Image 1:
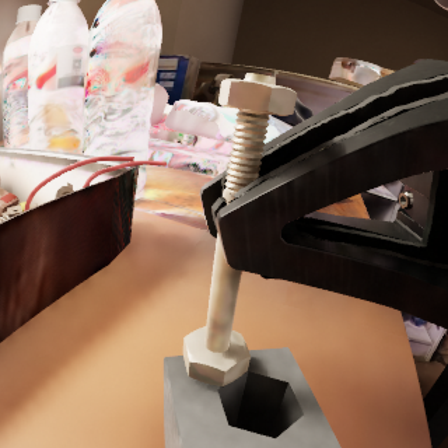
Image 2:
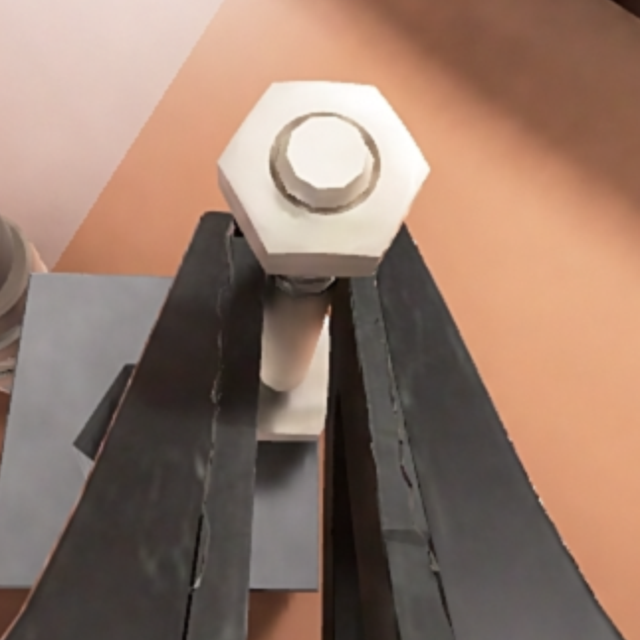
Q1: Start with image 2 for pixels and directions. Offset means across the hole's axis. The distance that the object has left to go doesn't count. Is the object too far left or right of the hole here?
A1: right
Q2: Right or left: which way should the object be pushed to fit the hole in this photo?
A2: It should be pushed to the left.
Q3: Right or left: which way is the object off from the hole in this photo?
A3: It's off to the right.
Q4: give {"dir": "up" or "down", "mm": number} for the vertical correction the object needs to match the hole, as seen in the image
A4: {"dir": "down", "mm": 7.9}
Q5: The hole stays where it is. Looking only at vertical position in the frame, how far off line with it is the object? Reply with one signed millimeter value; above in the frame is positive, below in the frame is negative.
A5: +7.9 mm
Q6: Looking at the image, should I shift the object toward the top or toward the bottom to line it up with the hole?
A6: Shift it toward the bottom of the image.
